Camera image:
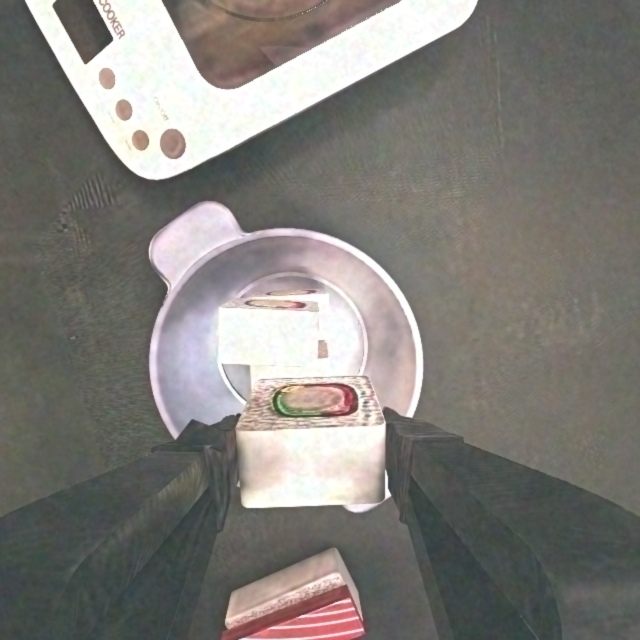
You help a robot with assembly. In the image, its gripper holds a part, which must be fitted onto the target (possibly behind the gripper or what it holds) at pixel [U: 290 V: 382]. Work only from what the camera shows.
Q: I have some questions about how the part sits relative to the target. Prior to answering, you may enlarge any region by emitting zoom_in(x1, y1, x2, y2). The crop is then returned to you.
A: zoom_in(190, 260, 450, 520)
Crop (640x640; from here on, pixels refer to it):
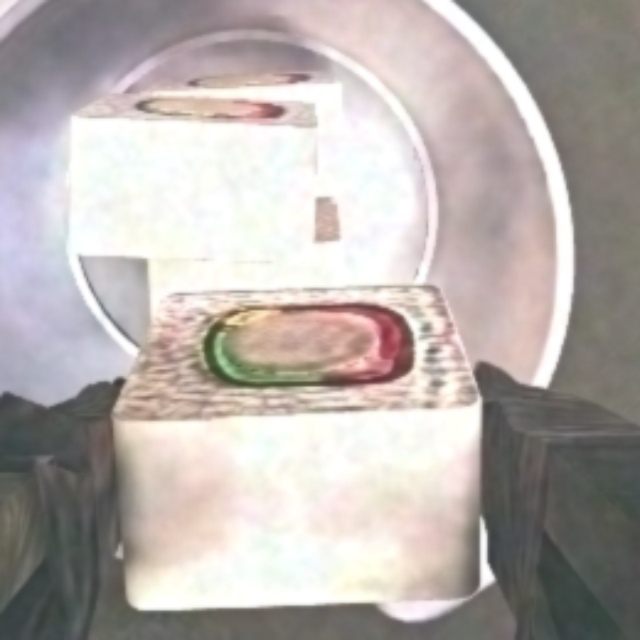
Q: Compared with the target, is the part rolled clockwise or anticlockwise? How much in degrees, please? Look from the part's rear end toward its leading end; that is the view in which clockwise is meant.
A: Clockwise, 1°
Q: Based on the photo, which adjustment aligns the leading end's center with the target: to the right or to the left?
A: Left
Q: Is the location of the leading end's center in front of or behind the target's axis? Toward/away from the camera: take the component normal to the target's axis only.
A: In front
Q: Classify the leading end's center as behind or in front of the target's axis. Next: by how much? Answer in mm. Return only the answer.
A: In front, 8 mm
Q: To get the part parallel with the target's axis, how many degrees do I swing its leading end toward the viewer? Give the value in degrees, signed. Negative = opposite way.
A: -4
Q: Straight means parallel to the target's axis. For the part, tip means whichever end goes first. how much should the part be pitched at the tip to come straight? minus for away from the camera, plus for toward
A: -4°
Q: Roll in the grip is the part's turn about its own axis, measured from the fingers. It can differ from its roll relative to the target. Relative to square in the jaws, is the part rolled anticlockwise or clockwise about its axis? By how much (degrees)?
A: Anticlockwise, 1°
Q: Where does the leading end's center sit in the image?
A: [304, 359]
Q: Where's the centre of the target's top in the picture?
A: [247, 300]
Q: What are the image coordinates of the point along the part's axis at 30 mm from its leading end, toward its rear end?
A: [304, 475]
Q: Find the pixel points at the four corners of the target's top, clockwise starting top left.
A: [147, 251], [339, 239], [345, 348], [156, 360]
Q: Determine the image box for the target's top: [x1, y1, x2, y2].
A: [147, 239, 345, 360]
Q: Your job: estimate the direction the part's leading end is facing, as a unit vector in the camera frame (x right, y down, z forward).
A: [-0.01, -0.21, 0.98]
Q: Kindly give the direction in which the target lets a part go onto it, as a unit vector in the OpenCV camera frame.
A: [-0.04, -0.15, 0.99]
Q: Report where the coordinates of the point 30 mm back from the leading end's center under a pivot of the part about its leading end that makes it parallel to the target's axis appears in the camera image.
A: [311, 458]
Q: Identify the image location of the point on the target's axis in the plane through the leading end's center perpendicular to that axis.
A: [234, 414]
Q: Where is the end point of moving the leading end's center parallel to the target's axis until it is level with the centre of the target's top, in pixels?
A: [298, 260]
